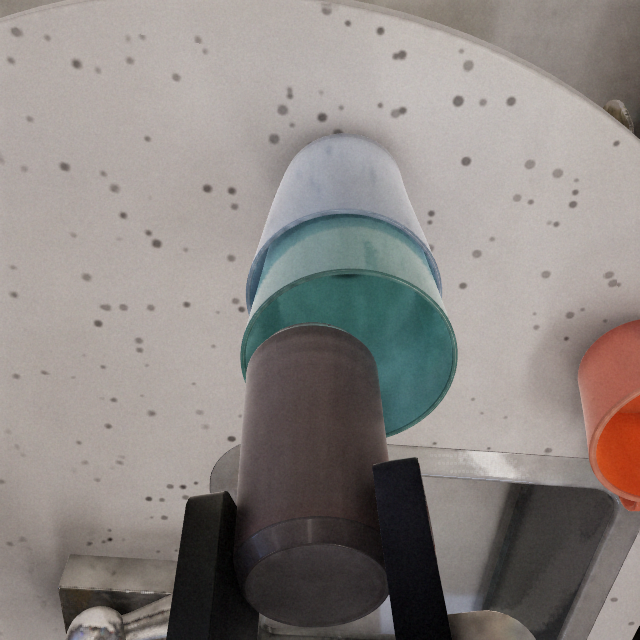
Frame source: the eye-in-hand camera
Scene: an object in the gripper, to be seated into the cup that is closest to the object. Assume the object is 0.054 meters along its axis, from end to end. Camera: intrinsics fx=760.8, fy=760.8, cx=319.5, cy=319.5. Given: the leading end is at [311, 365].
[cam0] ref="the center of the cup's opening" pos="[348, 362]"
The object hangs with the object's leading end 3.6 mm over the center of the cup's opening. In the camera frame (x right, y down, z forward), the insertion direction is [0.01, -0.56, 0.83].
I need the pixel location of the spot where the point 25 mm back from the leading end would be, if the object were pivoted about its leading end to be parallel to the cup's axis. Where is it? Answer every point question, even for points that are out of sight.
[309, 446]
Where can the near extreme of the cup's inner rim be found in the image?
[350, 273]
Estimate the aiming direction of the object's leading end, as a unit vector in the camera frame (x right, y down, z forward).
[-0.02, -0.62, 0.79]
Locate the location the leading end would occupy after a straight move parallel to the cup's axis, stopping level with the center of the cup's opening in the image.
[312, 355]
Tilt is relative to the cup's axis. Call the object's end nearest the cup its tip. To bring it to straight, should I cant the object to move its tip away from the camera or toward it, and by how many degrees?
Tip away from the camera, 3.9°
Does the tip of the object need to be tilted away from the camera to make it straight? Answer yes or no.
yes
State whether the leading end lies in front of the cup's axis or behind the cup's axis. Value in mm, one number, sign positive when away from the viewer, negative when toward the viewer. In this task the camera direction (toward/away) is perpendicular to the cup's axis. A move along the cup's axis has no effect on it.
-2.0
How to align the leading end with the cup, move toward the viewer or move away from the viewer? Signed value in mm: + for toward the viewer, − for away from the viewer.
-2.0
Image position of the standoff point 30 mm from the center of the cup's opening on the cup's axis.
[351, 459]
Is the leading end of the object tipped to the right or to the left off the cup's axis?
Left
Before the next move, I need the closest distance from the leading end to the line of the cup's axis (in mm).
8.2
